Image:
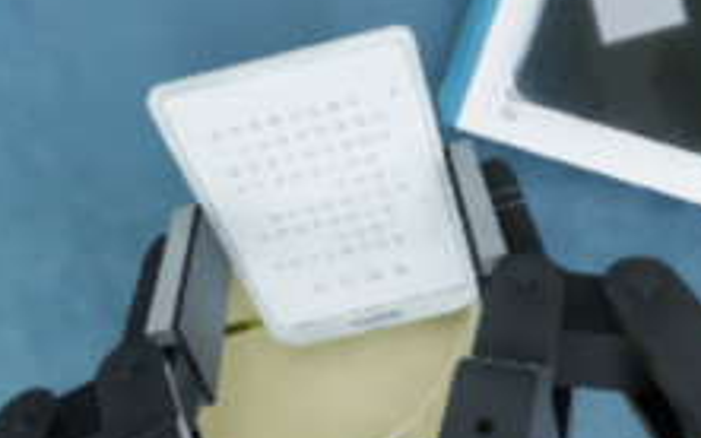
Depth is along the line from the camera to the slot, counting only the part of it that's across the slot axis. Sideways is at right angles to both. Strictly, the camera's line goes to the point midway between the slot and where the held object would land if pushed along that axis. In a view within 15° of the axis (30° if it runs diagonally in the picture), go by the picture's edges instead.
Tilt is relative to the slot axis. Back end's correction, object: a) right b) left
b

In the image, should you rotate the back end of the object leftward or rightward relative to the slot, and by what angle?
Leftward, 3°

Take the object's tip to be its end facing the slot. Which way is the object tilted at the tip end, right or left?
Left

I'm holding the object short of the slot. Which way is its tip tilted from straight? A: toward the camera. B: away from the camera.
B

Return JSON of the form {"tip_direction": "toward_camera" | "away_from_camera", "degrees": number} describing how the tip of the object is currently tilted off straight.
{"tip_direction": "away_from_camera", "degrees": 3}

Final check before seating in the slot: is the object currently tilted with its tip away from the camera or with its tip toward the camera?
It is tilted with its tip 3° away from the camera.

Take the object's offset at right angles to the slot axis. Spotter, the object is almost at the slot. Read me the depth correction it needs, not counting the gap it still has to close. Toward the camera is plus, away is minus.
-17.6 mm

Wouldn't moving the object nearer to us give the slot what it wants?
No

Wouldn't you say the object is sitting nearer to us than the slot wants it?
Yes

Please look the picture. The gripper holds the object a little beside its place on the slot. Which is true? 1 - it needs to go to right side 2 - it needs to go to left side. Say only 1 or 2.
2

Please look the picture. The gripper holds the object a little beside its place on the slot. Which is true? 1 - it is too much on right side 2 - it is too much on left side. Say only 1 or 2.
1

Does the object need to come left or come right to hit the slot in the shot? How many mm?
Left, 13.0 mm
